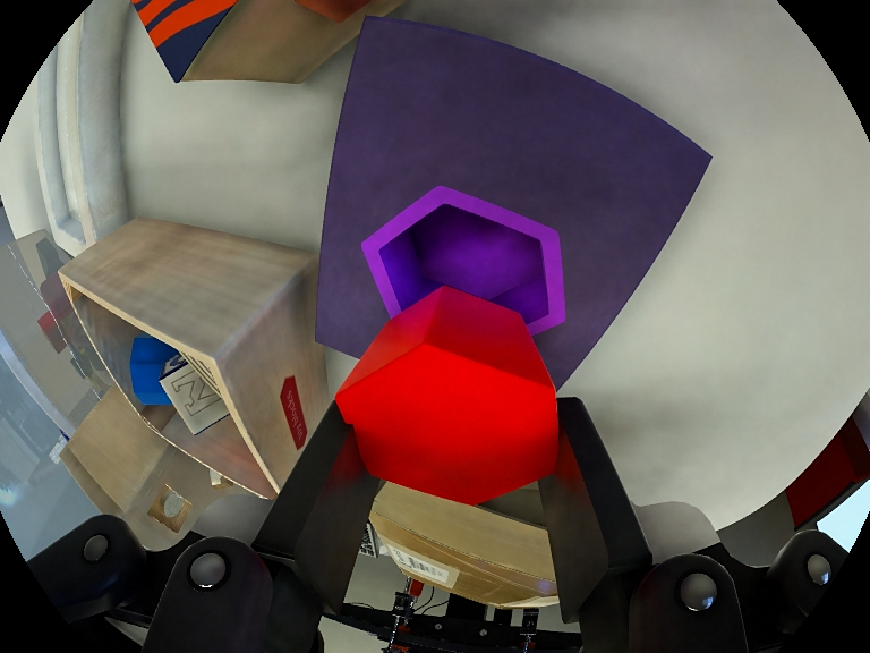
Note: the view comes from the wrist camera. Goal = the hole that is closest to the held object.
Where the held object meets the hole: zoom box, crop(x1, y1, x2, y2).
crop(220, 60, 670, 510)
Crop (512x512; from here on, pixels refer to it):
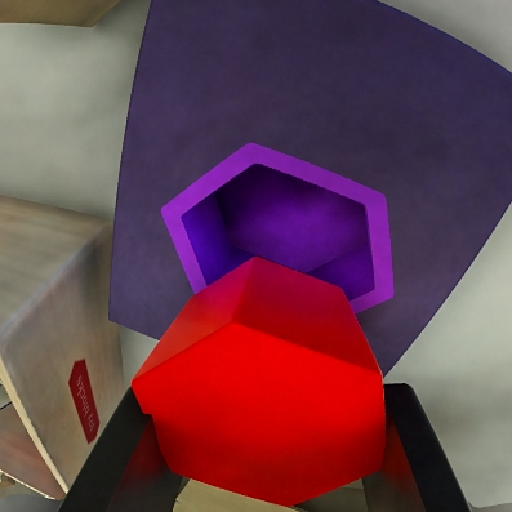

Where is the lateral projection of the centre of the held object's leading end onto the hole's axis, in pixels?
(276, 264)

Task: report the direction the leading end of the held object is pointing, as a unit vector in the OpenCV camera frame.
[0.10, -0.33, 0.94]

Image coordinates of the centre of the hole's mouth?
(279, 251)

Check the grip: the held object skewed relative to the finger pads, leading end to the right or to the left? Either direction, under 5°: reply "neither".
neither

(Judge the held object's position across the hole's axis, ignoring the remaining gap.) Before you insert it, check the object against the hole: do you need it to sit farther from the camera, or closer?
Closer

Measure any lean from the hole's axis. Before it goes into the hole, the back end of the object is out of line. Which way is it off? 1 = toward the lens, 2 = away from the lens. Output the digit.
1

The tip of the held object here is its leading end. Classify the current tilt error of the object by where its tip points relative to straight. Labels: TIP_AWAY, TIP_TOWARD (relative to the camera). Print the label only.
TIP_AWAY

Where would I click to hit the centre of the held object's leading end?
(273, 326)

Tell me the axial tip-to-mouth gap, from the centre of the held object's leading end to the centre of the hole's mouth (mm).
5.4 mm

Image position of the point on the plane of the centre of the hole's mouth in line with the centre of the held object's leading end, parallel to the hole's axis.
(276, 312)

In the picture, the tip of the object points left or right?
left
